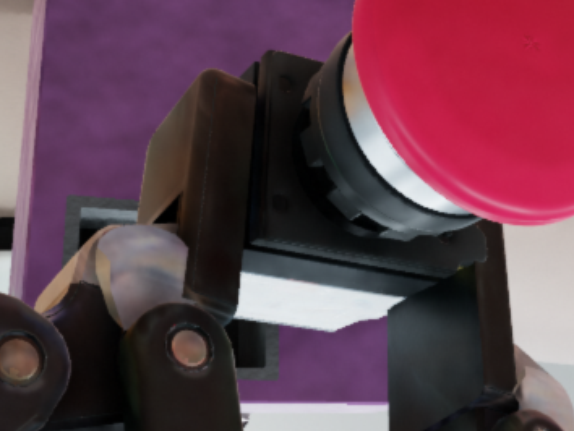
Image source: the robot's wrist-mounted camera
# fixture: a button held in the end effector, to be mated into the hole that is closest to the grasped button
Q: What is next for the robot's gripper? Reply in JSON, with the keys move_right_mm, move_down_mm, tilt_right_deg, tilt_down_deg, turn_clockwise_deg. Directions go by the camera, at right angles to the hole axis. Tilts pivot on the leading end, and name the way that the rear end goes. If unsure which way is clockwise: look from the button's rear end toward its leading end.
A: {"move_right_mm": -4.8, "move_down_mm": 3.4, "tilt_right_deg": -4, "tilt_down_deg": 4, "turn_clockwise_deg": -5}
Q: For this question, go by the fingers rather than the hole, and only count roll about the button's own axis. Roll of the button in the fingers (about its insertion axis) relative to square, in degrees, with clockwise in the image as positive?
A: -8°
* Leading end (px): [249, 239]
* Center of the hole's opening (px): [174, 288]
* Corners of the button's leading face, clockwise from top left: [169, 144], [332, 179], [329, 333], [152, 308]
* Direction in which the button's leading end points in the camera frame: [-0.48, 0.38, 0.79]
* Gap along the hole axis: 30.6 mm
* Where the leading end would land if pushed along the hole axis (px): [198, 273]
